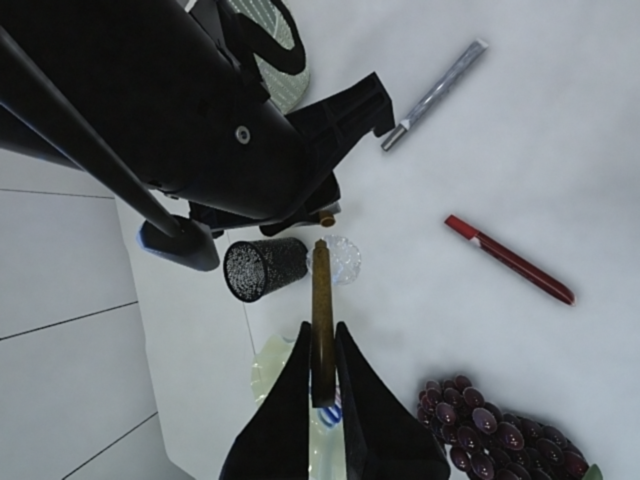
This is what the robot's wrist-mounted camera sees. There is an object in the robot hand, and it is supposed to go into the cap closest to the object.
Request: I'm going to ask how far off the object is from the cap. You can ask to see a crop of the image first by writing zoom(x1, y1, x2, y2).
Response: zoom(280, 190, 380, 290)
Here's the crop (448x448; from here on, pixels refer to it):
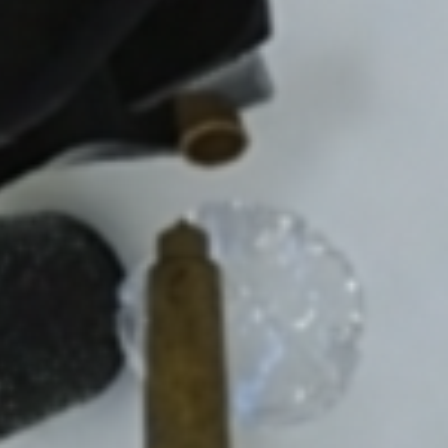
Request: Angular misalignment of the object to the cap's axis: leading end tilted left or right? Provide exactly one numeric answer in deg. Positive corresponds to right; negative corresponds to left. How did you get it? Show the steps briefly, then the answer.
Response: Leading end at (183, 219)
30 mm back along its center line: (185, 355)
If it were straight, that would be at (207, 357)
The difference has a component of 20.3 px left
At about 5.73 px/mm, that's 20.3 / 5.73 = 3.5 mm
Its back end leans asin(3.5 / 30) = 7° that way, so its leading end points right
=> 7
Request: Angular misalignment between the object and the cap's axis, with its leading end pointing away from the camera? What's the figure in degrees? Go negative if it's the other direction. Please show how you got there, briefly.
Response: If it were straight, the object would be seen about 55° from end-on
It's seen about 52° from end-on
Its back end leans 55 - 52 = 3° closer to the camera, so its leading end points farther from the camera
=> 3
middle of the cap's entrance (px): (215, 146)
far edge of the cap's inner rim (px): (217, 164)
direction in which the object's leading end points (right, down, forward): [-0.01, -0.79, 0.61]
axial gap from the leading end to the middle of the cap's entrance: 17.1 mm
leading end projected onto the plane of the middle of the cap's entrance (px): (171, 152)
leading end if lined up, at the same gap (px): (229, 213)
